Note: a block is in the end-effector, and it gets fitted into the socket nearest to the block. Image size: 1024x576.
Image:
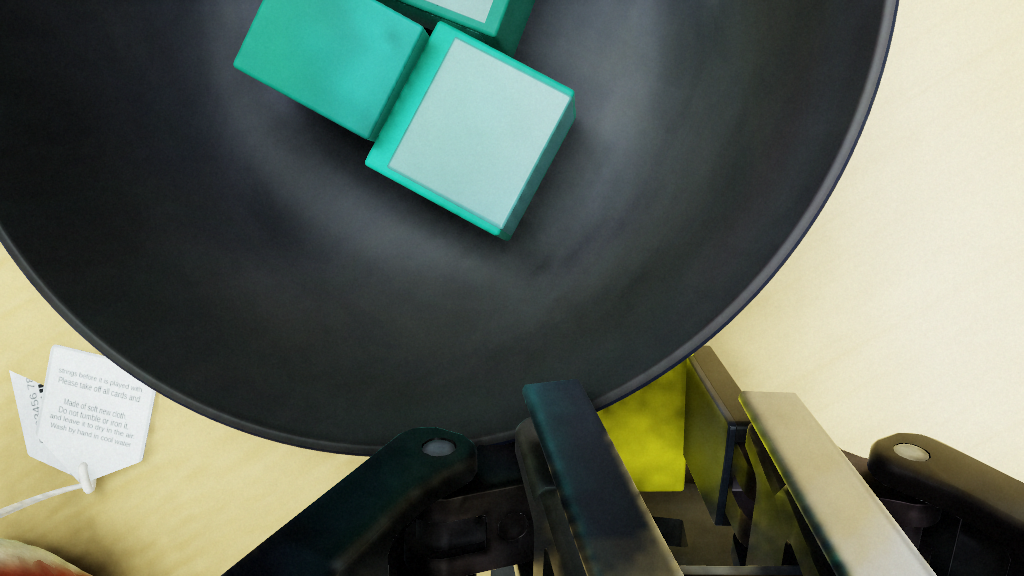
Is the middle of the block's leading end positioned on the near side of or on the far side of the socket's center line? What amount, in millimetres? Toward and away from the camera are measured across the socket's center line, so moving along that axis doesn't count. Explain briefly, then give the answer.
Leading end at (616, 482), socket at (614, 525)
Gap along the axis ≈ 7.4 mm
Pushed straight in, it lands at (614, 515)
Its miss has a component of 10.3 px to the far side
Scale that way ≈ 1.71 px/mm
Offset = 10.3 / 1.71 = 6.0 mm
Final answer: 6.0 mm to the far side
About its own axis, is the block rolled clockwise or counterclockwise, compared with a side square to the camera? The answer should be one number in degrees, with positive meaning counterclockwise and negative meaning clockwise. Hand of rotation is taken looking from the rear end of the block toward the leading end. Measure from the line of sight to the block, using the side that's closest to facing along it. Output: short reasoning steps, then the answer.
Across its leading end, its midline runs from (557, 483) to (674, 482)
Square to the camera, that would run from (556, 476) to (678, 489)
So it's rolled about 18° counterclockwise
Final answer: 18
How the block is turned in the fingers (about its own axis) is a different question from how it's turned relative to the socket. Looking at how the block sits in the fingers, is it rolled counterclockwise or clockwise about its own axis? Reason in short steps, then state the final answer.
Across its leading end, its midline runs from (557, 483) to (674, 482)
Square in the fingers, that would run from (556, 480) to (676, 485)
So it's rolled about 7° counterclockwise
Final answer: counterclockwise
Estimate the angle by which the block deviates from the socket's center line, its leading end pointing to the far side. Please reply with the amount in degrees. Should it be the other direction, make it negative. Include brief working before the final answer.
Leading end at (616, 482)
10 mm back along its center line: (619, 438)
If it were straight, that would be at (619, 438)
The difference has a component of 0.2 px to the near side
At about 1.22 px/mm, that's 0.2 / 1.22 = 0.2 mm
Its rear end leans asin(0.2 / 10) = 1° that way, so its leading end points to the far side
Final answer: 1
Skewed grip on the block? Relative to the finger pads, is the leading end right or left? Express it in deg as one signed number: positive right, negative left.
-2
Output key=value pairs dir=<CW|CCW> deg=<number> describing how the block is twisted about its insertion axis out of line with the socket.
dir=CCW deg=17
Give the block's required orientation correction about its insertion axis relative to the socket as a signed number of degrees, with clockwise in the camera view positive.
17°
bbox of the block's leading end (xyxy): [551, 472, 685, 493]
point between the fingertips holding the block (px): (620, 384)
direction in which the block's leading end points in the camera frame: [-0.05, 0.99, 0.10]
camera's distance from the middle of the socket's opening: 17.3 cm
